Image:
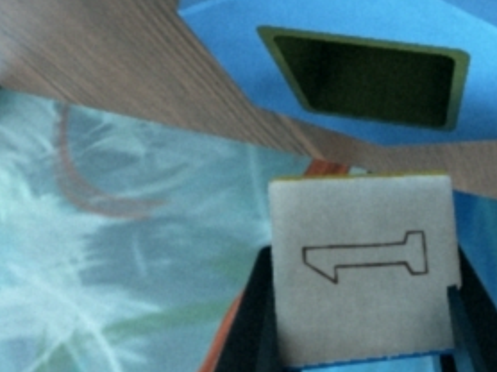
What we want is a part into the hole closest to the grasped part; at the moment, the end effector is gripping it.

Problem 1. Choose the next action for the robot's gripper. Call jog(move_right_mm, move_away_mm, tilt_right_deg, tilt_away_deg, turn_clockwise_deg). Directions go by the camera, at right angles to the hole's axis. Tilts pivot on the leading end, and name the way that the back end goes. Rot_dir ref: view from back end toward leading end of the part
jog(-0.1, -0.9, -14, 0, -14)

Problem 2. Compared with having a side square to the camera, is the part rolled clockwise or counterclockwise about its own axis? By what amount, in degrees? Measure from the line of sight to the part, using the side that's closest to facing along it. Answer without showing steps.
Clockwise, 7 degrees

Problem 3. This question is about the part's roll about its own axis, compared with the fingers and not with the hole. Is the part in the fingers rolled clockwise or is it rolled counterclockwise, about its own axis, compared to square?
Clockwise
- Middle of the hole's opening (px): (371,87)
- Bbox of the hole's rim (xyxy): [270, 33, 456, 127]
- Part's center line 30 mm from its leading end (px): (365,348)
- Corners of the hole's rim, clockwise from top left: (270,33), (456,56), (445,127), (312,109)
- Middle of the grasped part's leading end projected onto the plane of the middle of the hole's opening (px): (371,89)
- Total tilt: 14 degrees
